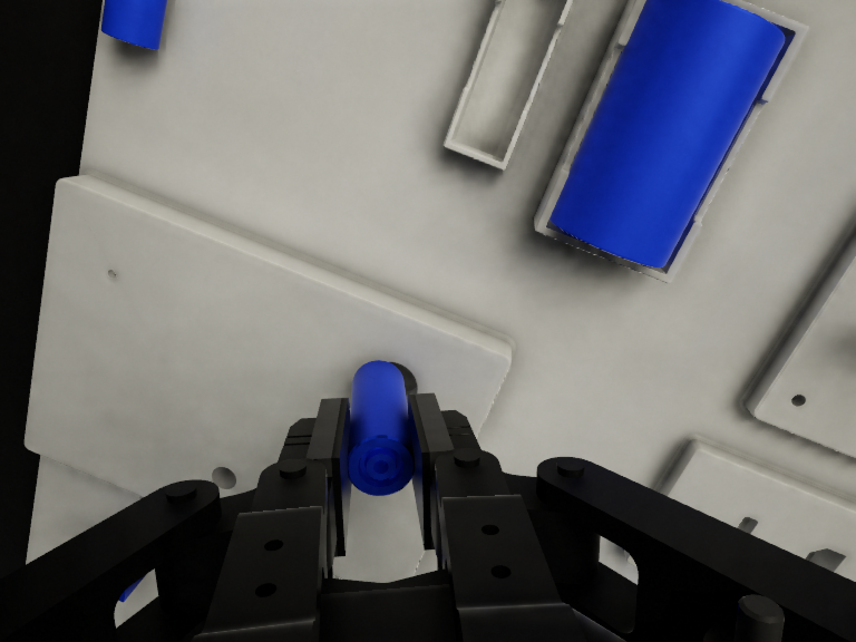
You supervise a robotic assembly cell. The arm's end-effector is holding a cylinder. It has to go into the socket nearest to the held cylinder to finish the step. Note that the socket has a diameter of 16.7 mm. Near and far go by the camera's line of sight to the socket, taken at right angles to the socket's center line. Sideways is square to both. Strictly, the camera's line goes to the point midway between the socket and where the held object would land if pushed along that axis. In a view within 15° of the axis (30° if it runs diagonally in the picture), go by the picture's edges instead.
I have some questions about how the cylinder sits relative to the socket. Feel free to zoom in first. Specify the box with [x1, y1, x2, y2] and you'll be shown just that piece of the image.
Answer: [210, 290, 420, 500]
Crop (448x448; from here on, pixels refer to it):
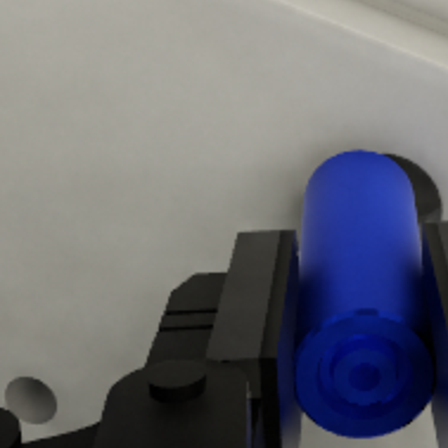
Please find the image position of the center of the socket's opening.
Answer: (385, 206)
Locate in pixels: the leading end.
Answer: (358, 200)
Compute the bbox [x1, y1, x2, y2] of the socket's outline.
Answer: [331, 154, 441, 257]
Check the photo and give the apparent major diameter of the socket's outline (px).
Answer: 113 px
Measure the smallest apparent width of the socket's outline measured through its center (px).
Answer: 99 px
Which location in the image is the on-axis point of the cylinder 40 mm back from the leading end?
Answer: (363, 335)
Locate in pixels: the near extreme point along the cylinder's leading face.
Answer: (381, 153)
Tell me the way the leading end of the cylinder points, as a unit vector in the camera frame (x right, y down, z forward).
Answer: [-0.09, -0.29, 0.95]
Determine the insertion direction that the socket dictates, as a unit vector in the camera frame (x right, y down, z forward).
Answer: [0.15, -0.33, 0.93]
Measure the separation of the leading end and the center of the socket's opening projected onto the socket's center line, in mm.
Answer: 3.0 mm
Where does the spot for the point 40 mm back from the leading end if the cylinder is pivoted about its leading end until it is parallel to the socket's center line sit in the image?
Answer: (280, 345)
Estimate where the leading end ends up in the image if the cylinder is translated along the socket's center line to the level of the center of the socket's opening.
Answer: (363, 191)
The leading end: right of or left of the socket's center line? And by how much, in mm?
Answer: left, 3.9 mm
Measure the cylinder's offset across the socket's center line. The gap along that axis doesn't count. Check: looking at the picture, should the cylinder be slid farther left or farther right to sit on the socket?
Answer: Farther right
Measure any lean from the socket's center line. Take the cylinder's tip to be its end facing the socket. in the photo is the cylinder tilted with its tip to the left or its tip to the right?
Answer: left
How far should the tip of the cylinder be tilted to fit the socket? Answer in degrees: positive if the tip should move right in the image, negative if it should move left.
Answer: +12°
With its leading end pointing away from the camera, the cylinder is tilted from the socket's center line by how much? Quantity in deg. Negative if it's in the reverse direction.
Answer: 8
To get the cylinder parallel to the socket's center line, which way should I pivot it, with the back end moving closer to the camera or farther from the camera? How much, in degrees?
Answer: farther, 8°
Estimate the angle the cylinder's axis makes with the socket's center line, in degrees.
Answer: 14°
